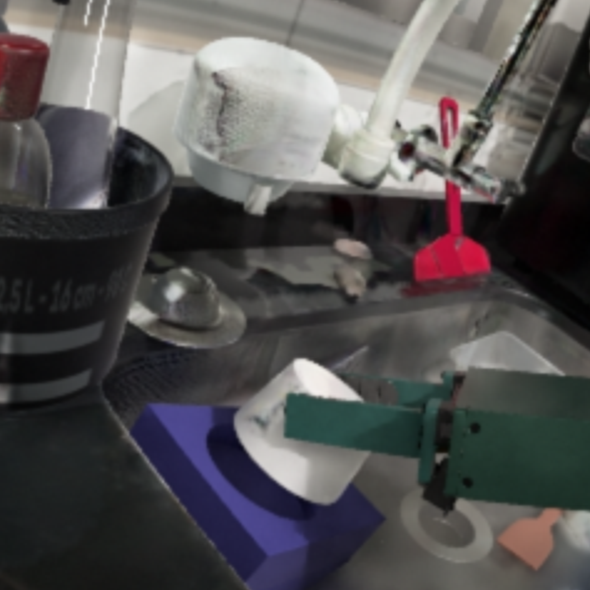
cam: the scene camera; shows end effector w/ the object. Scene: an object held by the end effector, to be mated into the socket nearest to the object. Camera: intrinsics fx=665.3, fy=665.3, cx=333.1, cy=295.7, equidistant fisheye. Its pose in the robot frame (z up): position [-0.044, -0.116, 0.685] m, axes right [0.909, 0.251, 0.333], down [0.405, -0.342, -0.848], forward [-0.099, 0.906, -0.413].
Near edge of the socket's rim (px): [243, 496]
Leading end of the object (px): [287, 455]
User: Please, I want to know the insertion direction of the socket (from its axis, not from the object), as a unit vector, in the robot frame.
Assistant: [-0.23, -0.24, -0.94]
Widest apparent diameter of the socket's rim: 137 px
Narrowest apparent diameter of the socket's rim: 61 px
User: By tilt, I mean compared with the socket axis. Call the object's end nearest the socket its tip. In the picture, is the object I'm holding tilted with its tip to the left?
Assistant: Yes
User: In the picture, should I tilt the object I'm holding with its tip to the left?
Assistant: No
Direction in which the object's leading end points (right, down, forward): [-0.63, 0.76, 0.16]
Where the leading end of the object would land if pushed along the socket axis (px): [272, 473]
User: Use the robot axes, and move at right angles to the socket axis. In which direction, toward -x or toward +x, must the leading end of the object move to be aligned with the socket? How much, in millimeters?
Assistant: -x, 5 mm
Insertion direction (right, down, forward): [-0.59, 0.79, 0.19]
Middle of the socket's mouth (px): [264, 470]
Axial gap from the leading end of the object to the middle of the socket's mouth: 16 mm
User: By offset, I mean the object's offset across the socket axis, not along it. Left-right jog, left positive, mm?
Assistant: 5 mm
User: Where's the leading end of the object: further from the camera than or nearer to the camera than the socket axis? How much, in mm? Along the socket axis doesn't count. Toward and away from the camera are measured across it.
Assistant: Hard to tell from this view: probably between 4 mm nearer and 11 mm further. A closer look or another angle would help.
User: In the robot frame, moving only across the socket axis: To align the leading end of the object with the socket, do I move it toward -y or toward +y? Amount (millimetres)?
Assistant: Can't tell exactly from this view: somewhere between 7 mm -y and 8 mm +y. A closer look or another angle would help.
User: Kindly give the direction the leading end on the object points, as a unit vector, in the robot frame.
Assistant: [-0.28, -0.27, -0.92]
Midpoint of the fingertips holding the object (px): [310, 401]
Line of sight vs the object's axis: 68°
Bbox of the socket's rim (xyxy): [206, 423, 320, 520]
